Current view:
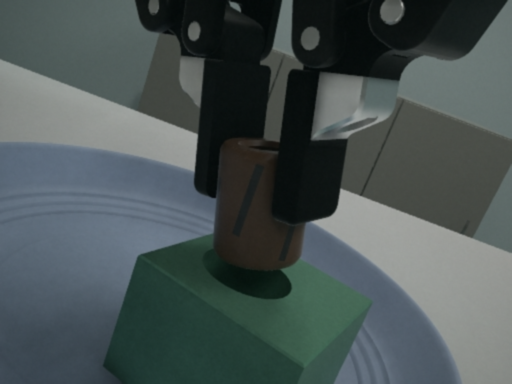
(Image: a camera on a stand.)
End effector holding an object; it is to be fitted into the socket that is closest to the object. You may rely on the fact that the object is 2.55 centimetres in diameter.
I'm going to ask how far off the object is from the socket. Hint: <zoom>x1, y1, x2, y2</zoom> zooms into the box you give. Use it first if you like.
<zoom>150, 80, 370, 300</zoom>
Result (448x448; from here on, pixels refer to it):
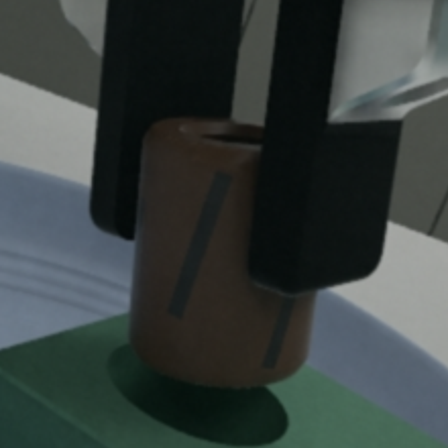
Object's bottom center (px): (217, 354)
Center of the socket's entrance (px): (198, 390)
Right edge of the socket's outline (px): (288, 426)
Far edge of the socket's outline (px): (212, 355)
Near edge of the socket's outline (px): (181, 432)
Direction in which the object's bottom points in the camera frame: [-0.10, 0.96, 0.25]
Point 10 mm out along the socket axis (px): (222, 330)
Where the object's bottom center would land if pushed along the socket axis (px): (200, 396)
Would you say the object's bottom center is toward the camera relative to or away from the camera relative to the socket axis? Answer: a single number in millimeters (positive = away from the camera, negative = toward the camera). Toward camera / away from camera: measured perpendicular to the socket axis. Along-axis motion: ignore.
-1
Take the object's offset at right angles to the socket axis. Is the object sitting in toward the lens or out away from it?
in
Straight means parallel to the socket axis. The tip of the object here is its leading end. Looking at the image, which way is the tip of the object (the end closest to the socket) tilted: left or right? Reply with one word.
right
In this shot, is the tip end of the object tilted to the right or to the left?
It's tilted to the right.
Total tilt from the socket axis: 14°
